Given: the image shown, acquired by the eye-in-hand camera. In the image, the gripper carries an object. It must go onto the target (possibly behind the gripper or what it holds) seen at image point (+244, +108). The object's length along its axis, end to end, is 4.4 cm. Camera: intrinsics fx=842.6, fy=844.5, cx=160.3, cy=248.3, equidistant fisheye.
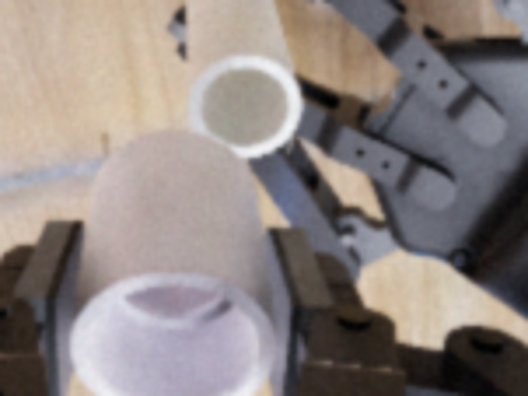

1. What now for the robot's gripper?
Move the object 16 mm right and 4 mm to the near side. Then push it straight on.
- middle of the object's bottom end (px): (174, 202)
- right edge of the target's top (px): (302, 106)
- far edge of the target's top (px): (246, 158)
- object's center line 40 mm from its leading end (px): (173, 337)
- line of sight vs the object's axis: 34°
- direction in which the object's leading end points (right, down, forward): [0.02, -0.60, 0.80]
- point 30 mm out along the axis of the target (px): (253, 175)
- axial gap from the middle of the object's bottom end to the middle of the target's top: 33 mm
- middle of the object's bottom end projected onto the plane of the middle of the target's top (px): (176, 125)
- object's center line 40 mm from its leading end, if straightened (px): (171, 334)
